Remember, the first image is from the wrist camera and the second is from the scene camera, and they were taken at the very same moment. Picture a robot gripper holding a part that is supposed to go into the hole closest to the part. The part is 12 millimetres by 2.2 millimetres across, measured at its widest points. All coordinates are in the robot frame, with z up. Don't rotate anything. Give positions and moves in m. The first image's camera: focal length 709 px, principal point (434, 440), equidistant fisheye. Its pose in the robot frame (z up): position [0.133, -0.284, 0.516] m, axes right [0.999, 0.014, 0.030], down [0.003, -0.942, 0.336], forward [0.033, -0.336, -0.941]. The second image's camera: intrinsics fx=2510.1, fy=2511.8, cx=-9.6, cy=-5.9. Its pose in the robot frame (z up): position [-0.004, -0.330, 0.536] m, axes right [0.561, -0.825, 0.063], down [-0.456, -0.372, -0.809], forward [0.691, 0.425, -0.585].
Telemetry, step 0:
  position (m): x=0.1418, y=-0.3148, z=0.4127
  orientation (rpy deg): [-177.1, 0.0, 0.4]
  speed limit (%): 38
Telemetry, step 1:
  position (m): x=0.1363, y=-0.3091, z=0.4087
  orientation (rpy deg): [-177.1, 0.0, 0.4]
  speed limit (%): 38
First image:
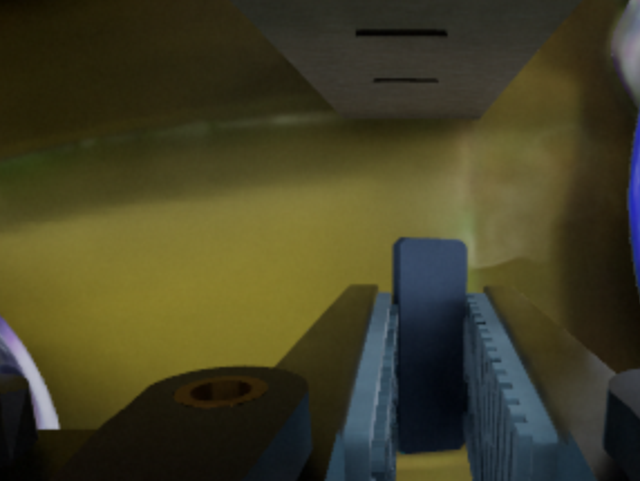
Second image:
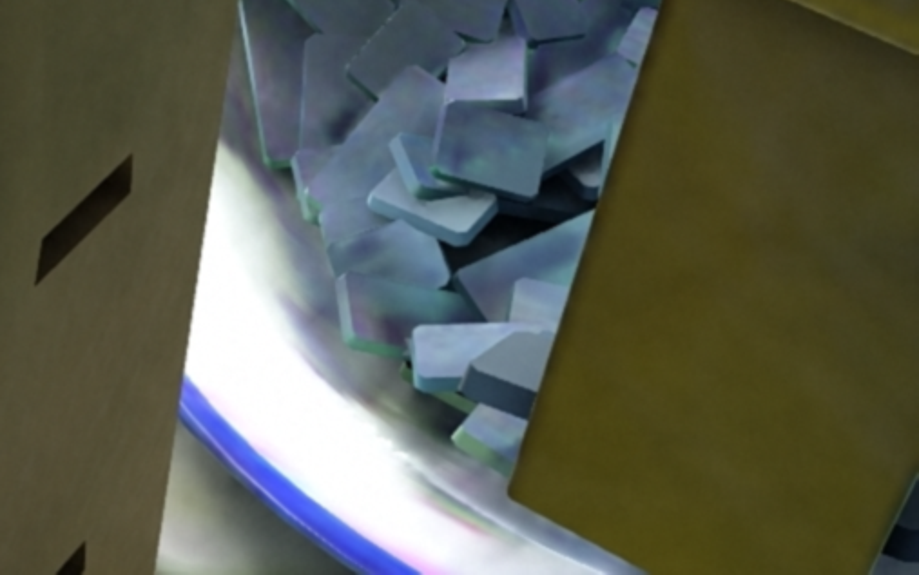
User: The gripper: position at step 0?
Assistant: x=0.1418, y=-0.3148, z=0.4127
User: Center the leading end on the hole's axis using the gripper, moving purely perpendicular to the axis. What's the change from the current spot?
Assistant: x=-0.0050, y=0.0000, z=-0.0001
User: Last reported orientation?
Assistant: [-177.1, 0.0, 0.4]
